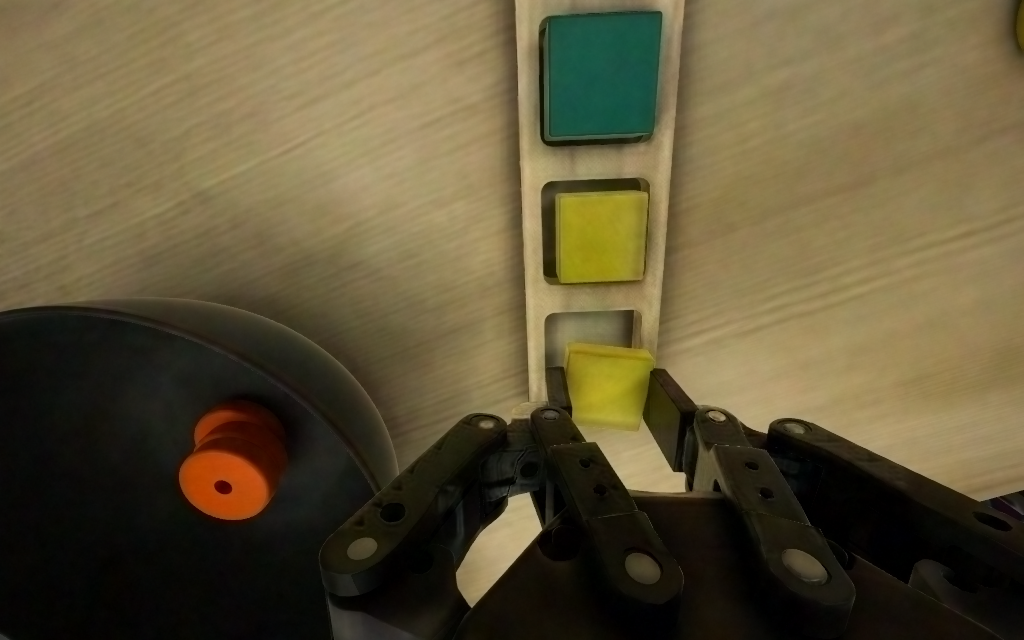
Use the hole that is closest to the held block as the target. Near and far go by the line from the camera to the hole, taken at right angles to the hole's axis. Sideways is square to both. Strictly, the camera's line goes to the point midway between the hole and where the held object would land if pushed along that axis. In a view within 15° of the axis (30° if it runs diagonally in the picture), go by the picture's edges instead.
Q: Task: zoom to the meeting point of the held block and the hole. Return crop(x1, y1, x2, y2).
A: crop(490, 250, 730, 490)
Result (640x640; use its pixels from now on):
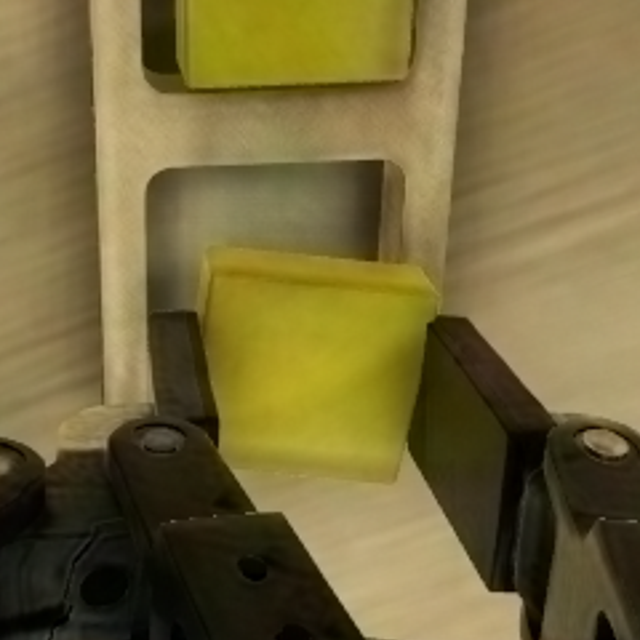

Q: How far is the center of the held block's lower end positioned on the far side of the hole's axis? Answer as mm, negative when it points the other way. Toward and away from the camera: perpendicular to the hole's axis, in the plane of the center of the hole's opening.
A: 8.4

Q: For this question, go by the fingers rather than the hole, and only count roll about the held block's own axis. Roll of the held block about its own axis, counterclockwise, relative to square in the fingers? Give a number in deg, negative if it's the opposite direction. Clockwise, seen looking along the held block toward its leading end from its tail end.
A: -6

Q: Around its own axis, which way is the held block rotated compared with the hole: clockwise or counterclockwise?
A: clockwise

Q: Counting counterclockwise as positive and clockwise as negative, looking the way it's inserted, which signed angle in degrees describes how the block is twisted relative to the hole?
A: -8°

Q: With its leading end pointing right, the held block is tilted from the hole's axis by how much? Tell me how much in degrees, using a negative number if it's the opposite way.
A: 2

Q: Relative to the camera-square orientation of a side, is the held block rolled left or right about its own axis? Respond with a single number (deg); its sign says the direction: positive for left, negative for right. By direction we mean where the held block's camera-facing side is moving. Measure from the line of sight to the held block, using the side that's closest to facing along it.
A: -26

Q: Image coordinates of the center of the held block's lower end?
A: [295, 348]

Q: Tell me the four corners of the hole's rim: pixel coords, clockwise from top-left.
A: [143, 168], [406, 158], [392, 387], [148, 396]

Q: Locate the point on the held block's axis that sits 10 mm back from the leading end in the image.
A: [306, 381]

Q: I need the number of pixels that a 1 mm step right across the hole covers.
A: 6.4

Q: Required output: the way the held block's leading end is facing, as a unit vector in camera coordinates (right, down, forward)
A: [0.03, -0.35, 0.94]

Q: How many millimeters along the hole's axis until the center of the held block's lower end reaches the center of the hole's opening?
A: 7.0 mm

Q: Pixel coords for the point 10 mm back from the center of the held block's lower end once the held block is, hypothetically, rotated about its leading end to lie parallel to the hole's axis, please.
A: [308, 380]

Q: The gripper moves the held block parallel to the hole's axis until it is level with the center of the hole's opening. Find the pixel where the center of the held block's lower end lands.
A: [286, 327]

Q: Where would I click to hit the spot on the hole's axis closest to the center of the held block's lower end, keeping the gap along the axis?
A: [280, 301]

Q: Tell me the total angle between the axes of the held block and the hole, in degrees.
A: 2 degrees
